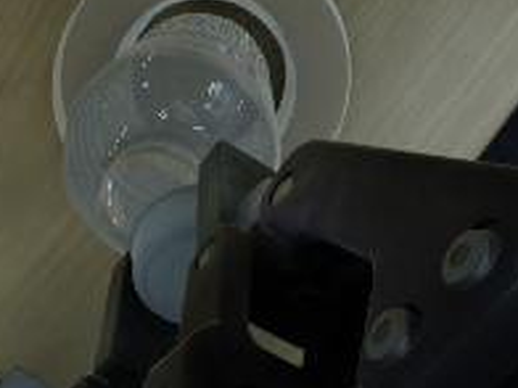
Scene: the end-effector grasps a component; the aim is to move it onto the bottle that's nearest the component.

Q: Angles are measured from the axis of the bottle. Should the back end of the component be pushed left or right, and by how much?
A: Left, 9°
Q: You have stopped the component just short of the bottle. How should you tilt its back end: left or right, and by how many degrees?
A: Left, 9°
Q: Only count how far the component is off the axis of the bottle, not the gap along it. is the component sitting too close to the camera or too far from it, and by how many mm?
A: too close to the camera, 4.2 mm
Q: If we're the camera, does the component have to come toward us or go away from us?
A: away from us
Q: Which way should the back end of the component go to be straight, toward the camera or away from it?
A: Toward the camera, by 14°.
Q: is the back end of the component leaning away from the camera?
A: yes
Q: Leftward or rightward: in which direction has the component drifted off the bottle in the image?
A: Rightward
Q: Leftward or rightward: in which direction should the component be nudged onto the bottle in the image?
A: Leftward
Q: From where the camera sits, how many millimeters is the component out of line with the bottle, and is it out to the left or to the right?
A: 12.6 mm, to the right
